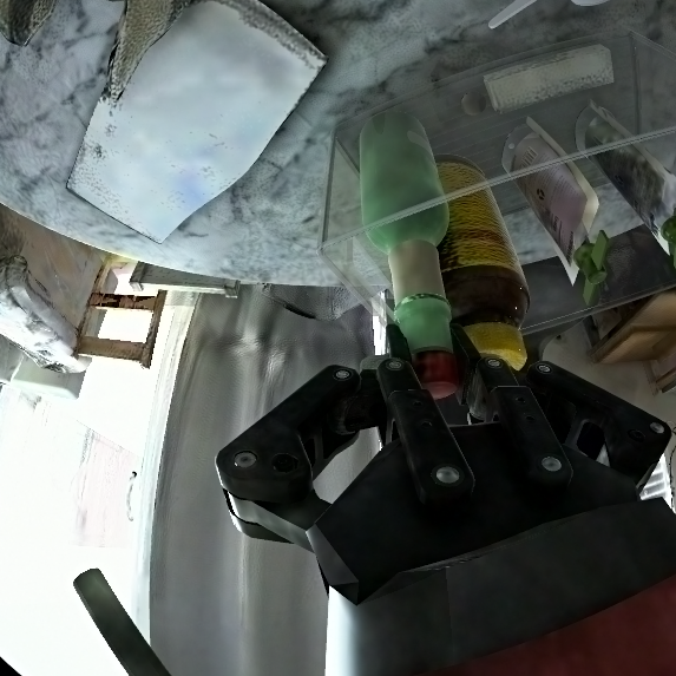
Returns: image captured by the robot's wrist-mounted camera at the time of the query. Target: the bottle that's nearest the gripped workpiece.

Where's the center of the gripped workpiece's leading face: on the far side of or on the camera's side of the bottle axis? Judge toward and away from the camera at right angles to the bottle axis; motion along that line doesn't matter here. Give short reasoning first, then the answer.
Leading end at (428, 362), bottle at (428, 358)
Gap along the axis ≈ 0.6 mm
Pushed straight on, it lands at (428, 361)
Its miss has a component of 2.5 px away from the camera
Scale that way ≈ 1.03 px/mm
Offset = 2.5 / 1.03 = 2.4 mm
Answer: Far side
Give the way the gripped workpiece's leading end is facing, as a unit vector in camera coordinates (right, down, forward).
[-0.02, -0.83, 0.56]
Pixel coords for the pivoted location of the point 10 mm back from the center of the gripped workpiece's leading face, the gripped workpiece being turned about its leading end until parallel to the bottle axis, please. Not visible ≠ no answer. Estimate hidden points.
(430, 383)
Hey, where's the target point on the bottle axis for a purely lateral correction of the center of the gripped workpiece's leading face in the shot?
(428, 359)
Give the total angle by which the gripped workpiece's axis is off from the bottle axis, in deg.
1
